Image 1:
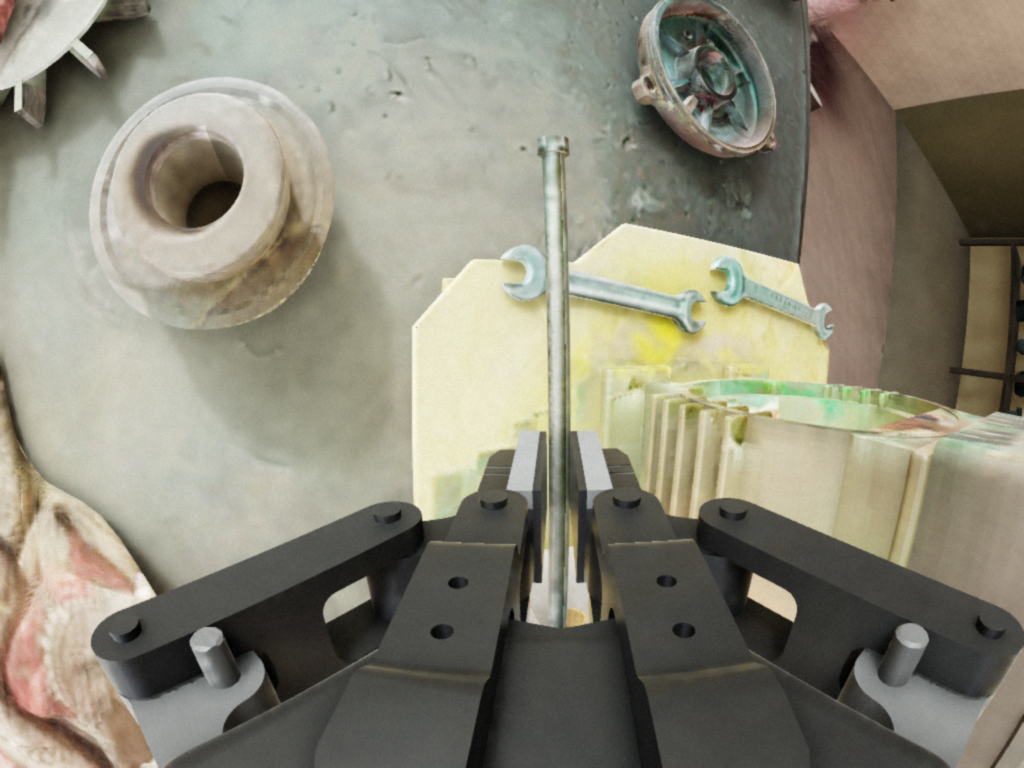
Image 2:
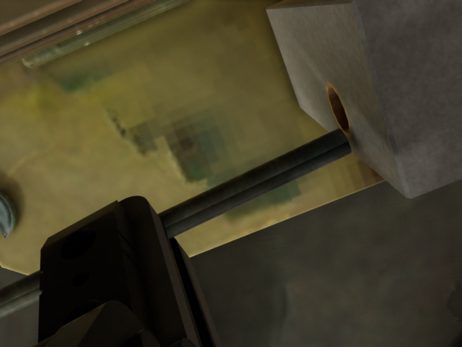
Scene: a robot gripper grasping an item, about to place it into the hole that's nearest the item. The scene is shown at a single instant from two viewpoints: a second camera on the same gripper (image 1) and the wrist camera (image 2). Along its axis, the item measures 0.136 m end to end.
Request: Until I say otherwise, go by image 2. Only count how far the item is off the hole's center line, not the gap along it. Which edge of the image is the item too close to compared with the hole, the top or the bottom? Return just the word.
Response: bottom
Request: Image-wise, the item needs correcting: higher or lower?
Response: Higher
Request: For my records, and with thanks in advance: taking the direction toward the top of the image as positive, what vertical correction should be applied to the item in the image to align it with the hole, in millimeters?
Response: +6.4 mm
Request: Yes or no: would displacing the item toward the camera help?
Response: No
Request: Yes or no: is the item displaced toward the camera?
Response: Yes
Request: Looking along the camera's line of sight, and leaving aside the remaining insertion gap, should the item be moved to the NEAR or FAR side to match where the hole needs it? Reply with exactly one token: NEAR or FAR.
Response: FAR
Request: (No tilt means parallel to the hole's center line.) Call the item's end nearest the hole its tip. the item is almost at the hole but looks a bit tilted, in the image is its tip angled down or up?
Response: its tip is angled up.
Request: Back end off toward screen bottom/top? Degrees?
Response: Toward screen bottom, 3.3°
